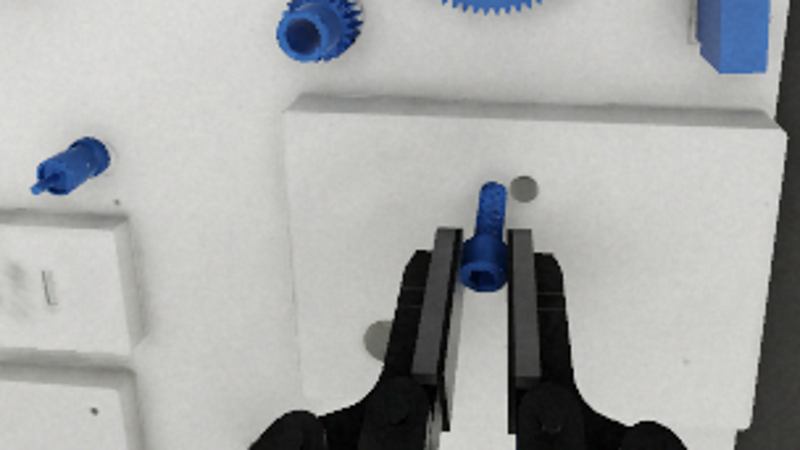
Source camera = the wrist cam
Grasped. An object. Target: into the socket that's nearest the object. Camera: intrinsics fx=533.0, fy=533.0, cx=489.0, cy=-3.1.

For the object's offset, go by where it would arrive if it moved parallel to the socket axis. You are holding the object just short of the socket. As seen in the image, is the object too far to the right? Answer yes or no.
No

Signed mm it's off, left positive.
9 mm

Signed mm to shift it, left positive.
-9 mm

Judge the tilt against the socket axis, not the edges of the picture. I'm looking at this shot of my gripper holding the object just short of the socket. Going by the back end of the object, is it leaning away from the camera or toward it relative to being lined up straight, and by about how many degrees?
Away from the camera, 17°

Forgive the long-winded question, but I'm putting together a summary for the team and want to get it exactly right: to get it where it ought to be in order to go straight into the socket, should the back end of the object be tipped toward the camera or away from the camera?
Toward

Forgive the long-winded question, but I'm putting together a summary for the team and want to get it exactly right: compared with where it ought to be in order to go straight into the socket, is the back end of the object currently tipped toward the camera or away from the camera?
Away
